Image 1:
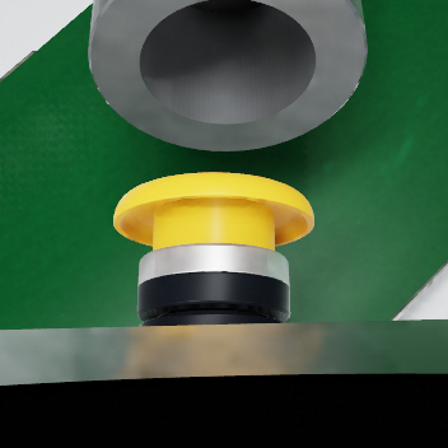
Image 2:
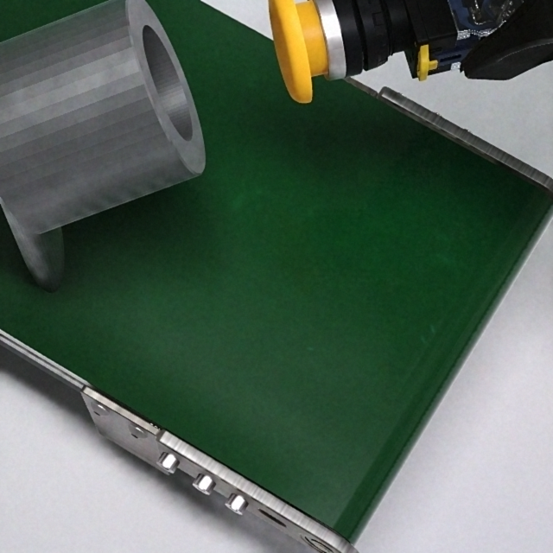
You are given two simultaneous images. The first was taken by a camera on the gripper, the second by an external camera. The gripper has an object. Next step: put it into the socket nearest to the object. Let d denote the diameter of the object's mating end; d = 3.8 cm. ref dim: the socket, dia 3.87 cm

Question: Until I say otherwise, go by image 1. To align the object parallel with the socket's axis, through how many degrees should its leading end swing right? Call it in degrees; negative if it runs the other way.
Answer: 0

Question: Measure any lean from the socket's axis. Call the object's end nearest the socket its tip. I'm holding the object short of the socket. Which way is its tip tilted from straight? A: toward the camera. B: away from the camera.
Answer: A

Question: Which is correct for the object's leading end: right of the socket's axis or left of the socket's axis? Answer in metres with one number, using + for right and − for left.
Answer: -0.0032

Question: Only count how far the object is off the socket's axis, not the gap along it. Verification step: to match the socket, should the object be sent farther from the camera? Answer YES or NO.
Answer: YES
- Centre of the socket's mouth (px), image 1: [227, 67]
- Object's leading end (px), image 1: [213, 199]
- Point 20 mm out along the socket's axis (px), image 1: [228, 137]
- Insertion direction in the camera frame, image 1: [0.00, -0.84, 0.54]
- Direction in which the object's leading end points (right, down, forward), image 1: [0.00, -0.96, 0.30]
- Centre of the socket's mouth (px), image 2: [167, 83]
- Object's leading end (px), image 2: [278, 46]
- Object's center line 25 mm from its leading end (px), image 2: [357, 27]
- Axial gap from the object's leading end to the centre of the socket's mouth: 0.0376 m
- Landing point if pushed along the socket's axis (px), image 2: [166, 88]
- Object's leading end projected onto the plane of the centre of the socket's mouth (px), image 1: [212, 56]
